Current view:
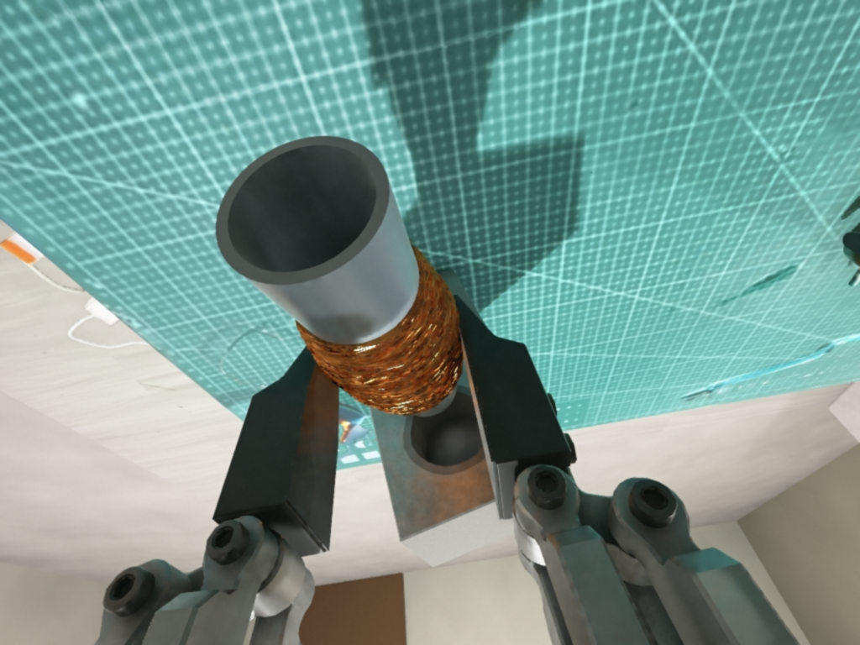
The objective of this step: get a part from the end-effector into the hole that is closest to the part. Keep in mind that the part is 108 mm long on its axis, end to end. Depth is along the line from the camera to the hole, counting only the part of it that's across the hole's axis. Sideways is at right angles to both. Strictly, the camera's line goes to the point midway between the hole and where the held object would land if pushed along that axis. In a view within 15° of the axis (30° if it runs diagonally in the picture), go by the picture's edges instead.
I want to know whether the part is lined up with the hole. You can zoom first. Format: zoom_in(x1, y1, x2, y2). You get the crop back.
zoom_in(130, 90, 590, 550)
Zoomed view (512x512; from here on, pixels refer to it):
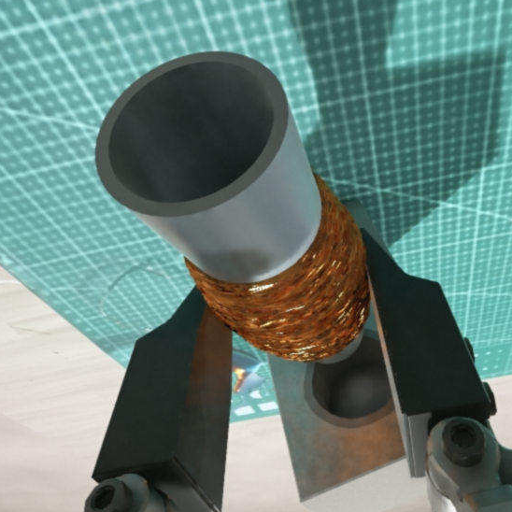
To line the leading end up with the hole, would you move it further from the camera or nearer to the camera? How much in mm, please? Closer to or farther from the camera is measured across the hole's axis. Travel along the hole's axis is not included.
Nearer, 17.4 mm
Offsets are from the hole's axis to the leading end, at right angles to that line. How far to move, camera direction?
17.4 mm toward the camera.
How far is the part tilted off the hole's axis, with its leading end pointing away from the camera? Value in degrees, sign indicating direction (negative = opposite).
19
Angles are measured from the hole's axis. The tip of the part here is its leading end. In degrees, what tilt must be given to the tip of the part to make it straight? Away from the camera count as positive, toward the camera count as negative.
-19°
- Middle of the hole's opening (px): [353, 374]
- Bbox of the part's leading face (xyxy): [294, 294, 363, 363]
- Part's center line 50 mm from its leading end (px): [297, 281]
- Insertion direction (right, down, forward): [0.23, 0.64, 0.73]
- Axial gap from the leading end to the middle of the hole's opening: 6.0 mm
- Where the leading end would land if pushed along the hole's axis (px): [332, 336]
